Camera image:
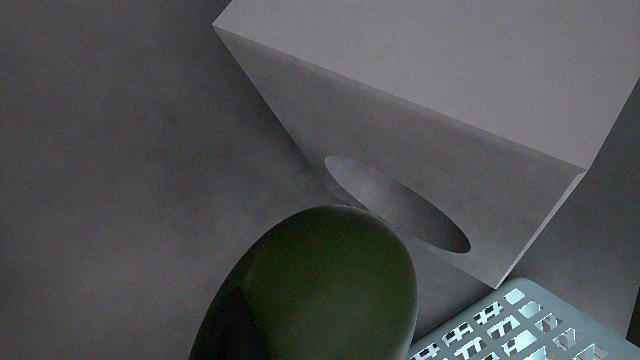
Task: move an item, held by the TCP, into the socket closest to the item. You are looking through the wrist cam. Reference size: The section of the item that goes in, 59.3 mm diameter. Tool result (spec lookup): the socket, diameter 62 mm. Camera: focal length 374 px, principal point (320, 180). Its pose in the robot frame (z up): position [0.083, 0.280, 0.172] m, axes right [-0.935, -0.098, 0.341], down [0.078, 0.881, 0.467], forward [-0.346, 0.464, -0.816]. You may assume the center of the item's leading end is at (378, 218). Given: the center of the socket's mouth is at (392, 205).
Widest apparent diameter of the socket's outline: 171 px
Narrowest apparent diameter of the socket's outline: 40 px
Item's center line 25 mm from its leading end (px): (339, 278)
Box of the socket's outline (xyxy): [325, 155, 471, 253]
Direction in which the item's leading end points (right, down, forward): [0.56, -0.82, 0.09]
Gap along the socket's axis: 0.84 cm
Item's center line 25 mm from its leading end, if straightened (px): (339, 278)
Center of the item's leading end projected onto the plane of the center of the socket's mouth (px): (391, 199)
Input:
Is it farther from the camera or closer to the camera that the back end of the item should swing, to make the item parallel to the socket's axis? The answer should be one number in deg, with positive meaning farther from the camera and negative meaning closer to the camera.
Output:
-5
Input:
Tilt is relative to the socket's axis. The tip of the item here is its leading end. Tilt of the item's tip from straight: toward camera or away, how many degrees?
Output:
Toward, 5°
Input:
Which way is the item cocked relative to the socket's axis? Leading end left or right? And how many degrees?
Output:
0 degrees
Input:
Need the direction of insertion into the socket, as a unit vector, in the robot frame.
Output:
[-0.66, -0.68, -0.33]
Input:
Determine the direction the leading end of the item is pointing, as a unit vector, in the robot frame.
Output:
[-0.62, -0.74, -0.27]
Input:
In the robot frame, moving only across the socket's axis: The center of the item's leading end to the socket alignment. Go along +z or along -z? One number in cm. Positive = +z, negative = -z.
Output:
-0.37
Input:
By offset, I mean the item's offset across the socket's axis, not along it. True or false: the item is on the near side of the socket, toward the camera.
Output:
True
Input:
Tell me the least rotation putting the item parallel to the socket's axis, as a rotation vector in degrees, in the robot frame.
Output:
[4, -2, -3]
